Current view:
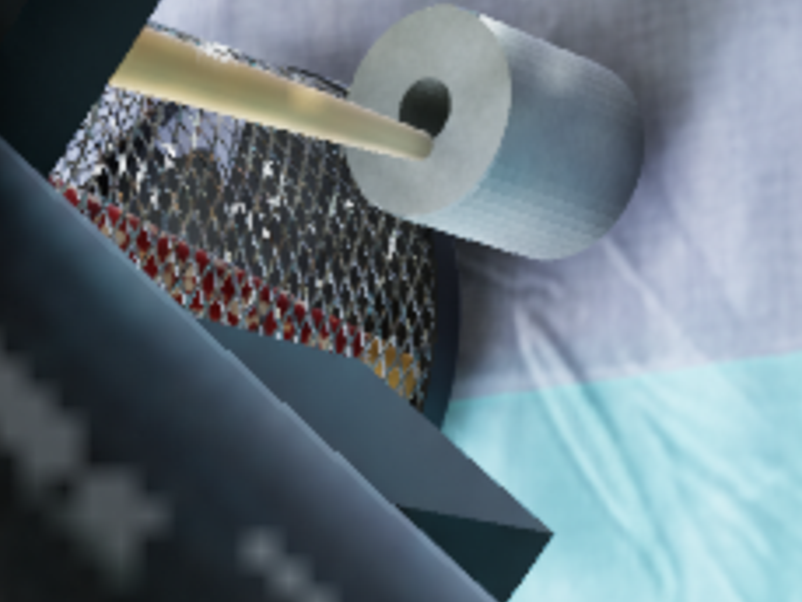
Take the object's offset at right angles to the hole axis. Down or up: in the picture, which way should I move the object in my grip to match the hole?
up

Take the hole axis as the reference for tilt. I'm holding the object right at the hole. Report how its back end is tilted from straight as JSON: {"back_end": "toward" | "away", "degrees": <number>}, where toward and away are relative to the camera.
{"back_end": "toward", "degrees": 15.7}

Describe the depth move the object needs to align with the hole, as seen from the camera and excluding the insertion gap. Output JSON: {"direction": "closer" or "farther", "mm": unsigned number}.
{"direction": "farther", "mm": 6.2}
